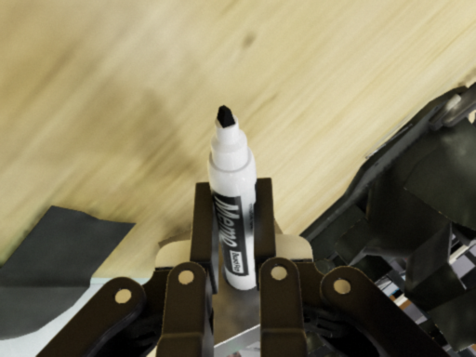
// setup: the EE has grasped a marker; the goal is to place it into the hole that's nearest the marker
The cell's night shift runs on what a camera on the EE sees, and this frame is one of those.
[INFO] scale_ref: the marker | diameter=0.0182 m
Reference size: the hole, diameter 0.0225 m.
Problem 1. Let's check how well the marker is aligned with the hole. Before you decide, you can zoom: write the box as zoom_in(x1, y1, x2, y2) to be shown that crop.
zoom_in(180, 180, 330, 330)
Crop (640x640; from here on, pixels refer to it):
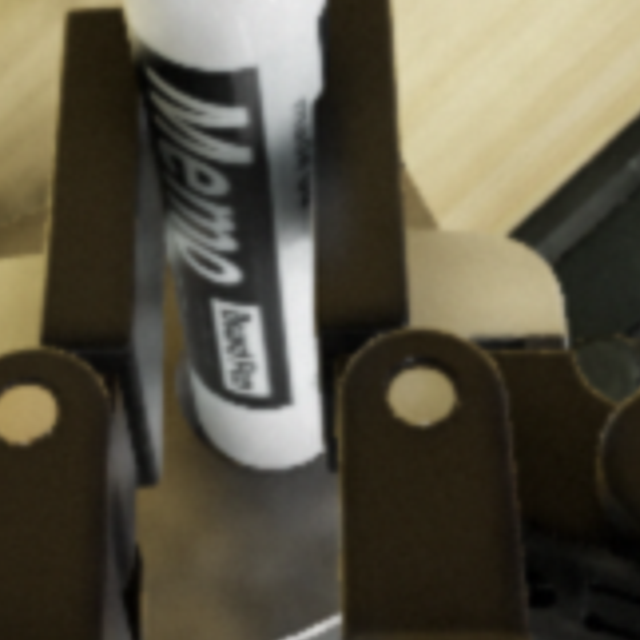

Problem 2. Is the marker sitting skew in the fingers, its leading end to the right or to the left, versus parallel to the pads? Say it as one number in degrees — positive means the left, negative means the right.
0

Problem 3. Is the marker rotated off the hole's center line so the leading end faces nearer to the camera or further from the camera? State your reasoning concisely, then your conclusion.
If it were straight, the marker would be seen about 19° from end-on
It's seen about 24° from end-on
Its rear end leans 24 - 19 = 5° further from the camera, so its leading end points nearer to the camera
Answer: Nearer

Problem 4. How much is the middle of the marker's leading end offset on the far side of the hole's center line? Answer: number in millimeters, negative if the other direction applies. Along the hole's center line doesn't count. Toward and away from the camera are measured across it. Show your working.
Leading end at [273, 396], hole at [270, 376]
Gap along the axis ≈ 2.2 mm
Pushed straight in, it lands at [274, 402]
Its miss has a component of 26.2 px nearer to the camera
Scale that way ≈ 8.16 px/mm
Offset = 26.2 / 8.16 = 3.2 mm
Answer: -3.2
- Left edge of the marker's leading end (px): [196, 404]
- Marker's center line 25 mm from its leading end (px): [262, 299]
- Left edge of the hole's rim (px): [176, 386]
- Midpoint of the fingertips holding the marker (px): [233, 76]
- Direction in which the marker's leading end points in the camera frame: [0.06, 0.59, 0.80]
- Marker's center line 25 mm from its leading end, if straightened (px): [265, 318]
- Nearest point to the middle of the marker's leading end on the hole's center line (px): [269, 370]
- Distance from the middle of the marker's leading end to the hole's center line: 3.2 mm
